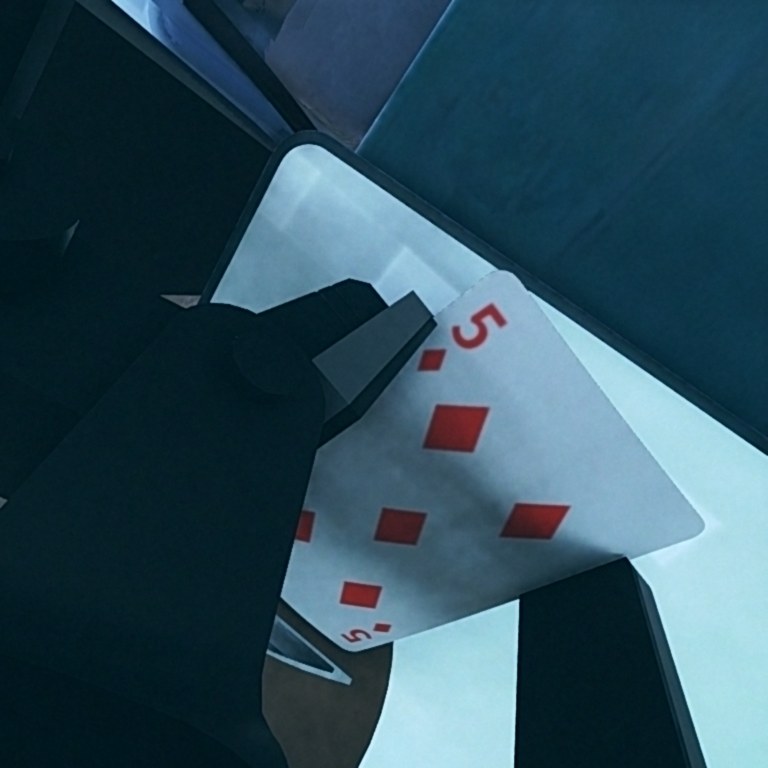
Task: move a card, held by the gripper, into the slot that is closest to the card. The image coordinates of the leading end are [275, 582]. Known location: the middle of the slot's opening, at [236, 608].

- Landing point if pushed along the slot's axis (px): [264, 592]

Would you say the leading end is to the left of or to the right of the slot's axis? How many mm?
6.3 mm right

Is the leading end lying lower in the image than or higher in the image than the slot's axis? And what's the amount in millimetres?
4.5 mm higher

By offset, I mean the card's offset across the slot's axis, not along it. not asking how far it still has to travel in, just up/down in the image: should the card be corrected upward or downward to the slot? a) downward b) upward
a
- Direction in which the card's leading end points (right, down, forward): [-0.71, 0.53, 0.47]
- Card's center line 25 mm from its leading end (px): [340, 549]

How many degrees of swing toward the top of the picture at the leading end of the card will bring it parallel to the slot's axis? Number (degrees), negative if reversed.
3

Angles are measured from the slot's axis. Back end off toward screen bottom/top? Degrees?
Toward screen top, 3°
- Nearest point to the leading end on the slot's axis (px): [246, 598]
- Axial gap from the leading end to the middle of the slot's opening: 9.1 mm
